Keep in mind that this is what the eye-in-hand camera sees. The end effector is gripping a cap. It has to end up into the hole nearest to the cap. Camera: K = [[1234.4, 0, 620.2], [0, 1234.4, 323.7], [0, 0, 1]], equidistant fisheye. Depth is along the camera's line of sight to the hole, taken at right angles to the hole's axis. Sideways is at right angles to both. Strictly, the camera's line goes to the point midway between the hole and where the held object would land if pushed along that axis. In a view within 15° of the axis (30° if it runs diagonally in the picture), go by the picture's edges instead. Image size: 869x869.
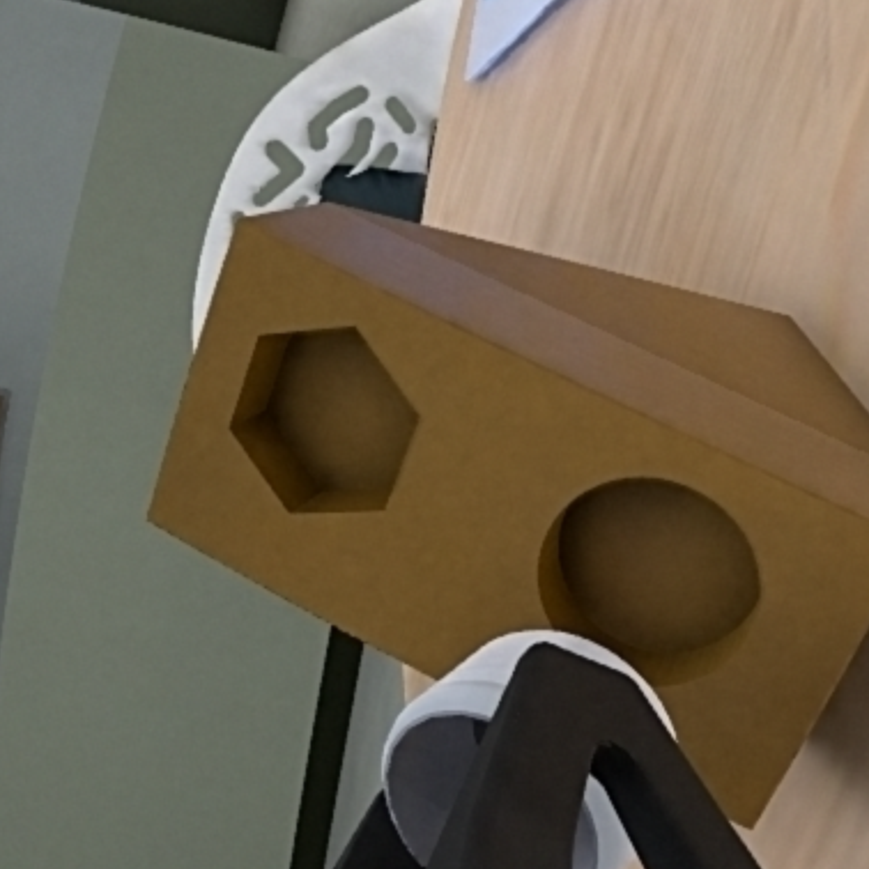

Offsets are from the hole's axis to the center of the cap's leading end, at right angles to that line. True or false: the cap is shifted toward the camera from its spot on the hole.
False
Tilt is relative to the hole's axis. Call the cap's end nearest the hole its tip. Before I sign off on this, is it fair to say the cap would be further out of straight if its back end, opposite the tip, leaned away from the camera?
Yes
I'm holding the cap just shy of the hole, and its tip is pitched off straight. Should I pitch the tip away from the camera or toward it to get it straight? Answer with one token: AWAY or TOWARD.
AWAY
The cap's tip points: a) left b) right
b
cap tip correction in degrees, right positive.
-11
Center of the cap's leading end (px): (570, 736)
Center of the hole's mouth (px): (647, 585)
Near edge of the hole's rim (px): (695, 489)
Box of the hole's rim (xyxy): [537, 476, 760, 686]
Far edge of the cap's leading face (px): (532, 815)
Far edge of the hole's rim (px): (601, 673)
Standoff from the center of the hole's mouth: 36.0 mm
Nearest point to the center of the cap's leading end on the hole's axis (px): (594, 687)
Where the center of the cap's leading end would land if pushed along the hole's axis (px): (626, 628)
